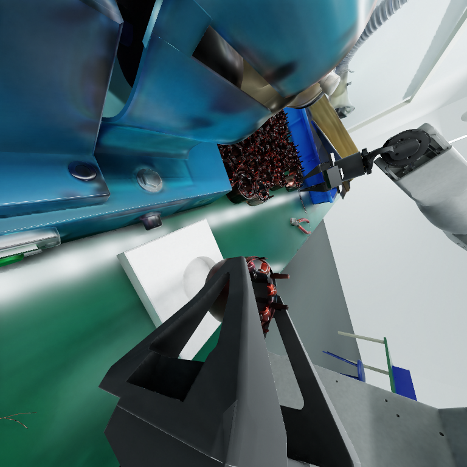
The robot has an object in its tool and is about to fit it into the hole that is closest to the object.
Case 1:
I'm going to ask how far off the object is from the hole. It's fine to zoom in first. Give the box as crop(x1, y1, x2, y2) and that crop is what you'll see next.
crop(100, 190, 300, 390)
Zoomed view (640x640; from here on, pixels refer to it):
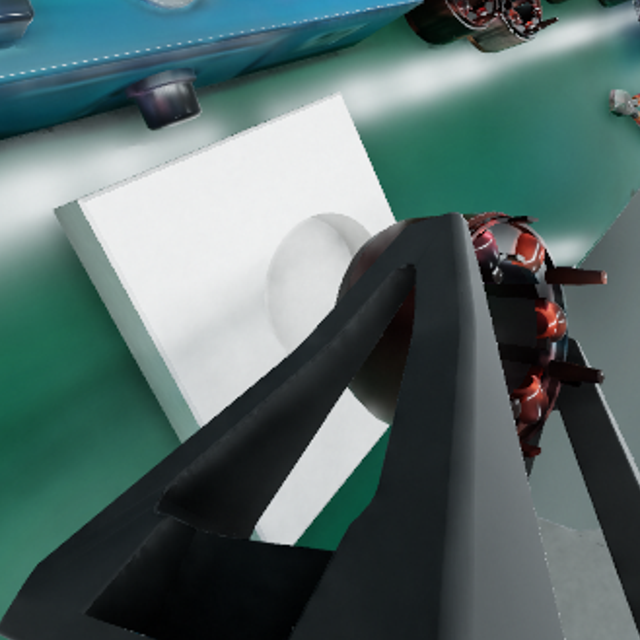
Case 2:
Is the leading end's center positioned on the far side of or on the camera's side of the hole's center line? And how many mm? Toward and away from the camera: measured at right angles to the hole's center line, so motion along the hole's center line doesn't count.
Camera's side, 12.3 mm
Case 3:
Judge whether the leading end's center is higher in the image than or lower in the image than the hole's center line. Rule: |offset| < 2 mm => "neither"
Lower
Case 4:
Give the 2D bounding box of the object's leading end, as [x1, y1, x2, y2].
[332, 224, 464, 415]
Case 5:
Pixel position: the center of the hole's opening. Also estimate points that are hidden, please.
[331, 285]
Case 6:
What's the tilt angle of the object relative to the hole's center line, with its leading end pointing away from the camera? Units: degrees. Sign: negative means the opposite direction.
0
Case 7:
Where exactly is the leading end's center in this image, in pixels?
[407, 315]
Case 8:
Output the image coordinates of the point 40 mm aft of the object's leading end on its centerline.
[543, 330]
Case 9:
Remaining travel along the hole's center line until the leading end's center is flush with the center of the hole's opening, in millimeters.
50.9 mm
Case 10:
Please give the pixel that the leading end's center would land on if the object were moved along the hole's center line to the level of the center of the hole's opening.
[297, 305]
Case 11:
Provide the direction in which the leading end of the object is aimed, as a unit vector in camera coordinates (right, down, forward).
[-0.72, 0.16, 0.67]
